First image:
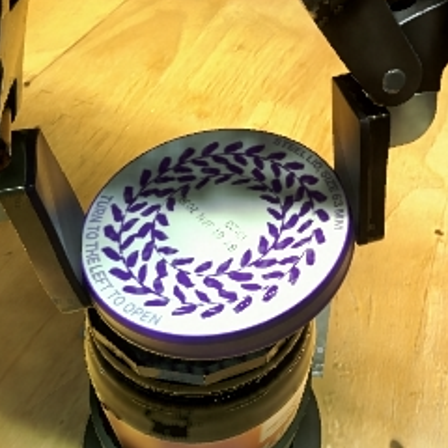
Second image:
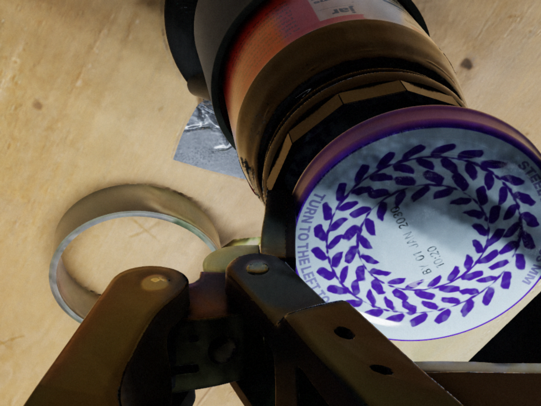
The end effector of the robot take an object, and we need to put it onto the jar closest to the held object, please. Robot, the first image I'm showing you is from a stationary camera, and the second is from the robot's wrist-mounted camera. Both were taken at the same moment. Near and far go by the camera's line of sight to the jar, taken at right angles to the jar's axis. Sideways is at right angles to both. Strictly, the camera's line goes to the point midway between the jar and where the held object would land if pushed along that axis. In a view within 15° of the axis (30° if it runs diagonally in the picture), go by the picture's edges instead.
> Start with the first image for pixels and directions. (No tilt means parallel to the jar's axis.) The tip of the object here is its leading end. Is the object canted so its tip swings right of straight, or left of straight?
Right

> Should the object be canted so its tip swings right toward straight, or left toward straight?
Left

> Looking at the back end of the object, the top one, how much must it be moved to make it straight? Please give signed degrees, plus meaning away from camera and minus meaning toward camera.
-2°

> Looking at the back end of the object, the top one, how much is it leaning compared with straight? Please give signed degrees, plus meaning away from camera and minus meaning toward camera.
+2°

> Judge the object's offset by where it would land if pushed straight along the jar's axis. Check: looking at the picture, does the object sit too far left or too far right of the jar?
Too far right

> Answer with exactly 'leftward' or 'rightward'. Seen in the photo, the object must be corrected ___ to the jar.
leftward

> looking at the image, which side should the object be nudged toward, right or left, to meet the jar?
left
